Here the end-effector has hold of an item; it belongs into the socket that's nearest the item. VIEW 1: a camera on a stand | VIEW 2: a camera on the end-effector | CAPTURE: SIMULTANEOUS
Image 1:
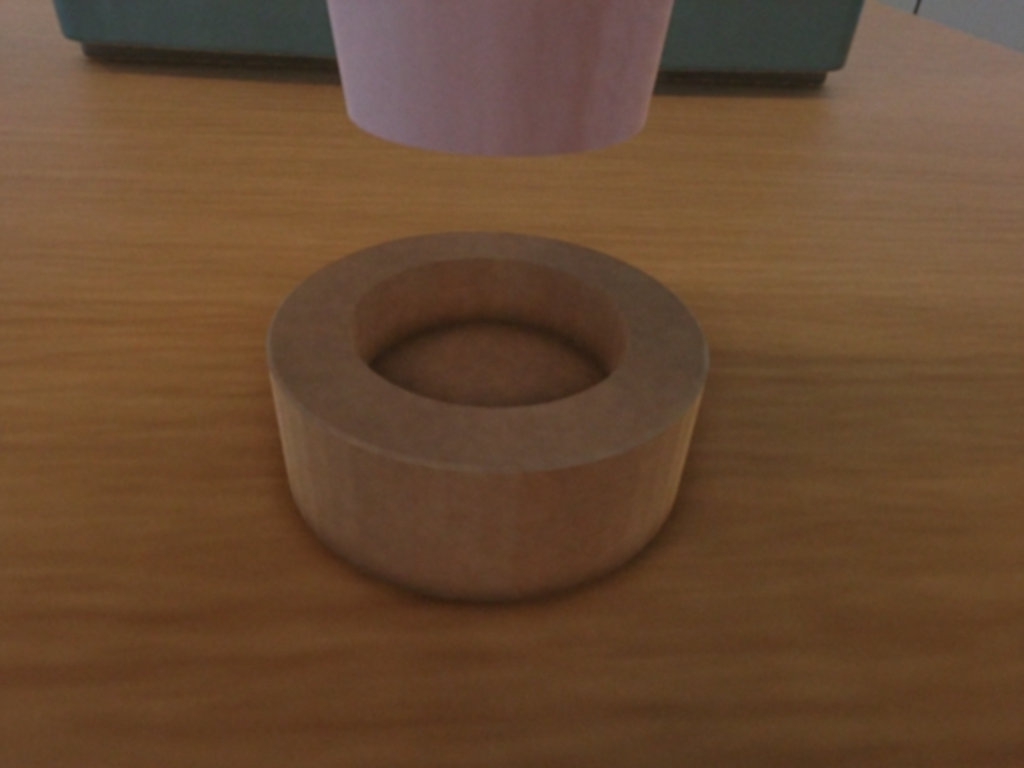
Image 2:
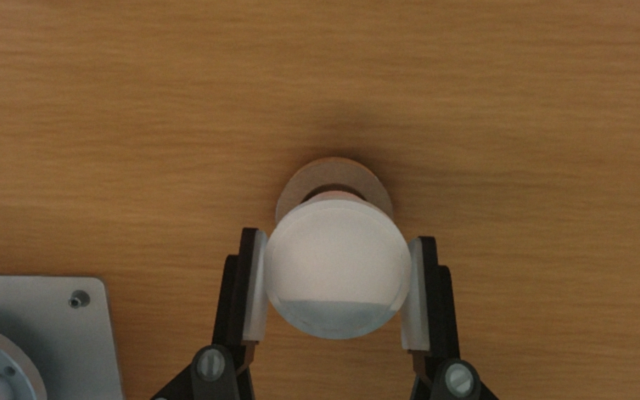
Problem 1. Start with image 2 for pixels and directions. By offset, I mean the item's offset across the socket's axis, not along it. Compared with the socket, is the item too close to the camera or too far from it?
Too close

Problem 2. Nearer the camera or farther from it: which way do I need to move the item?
Farther from it.
